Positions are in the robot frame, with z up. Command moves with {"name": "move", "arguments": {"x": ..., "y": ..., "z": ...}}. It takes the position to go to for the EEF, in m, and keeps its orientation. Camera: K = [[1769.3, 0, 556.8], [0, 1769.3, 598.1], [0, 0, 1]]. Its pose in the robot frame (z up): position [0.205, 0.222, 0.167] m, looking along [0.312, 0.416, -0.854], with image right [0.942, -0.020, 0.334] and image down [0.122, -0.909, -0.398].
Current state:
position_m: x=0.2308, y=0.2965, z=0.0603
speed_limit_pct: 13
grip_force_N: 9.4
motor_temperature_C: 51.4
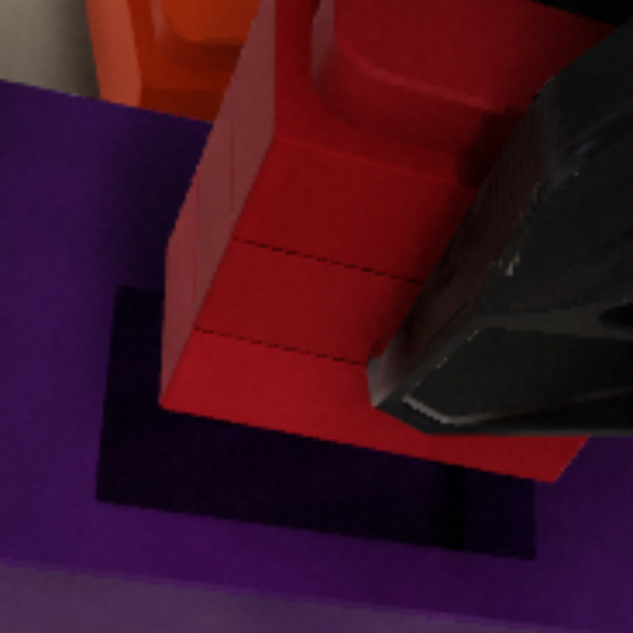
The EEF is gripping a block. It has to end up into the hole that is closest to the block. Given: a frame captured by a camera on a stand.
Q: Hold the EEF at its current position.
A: {"name": "move", "arguments": {"x": 0.2308, "y": 0.2965, "z": 0.0603}}
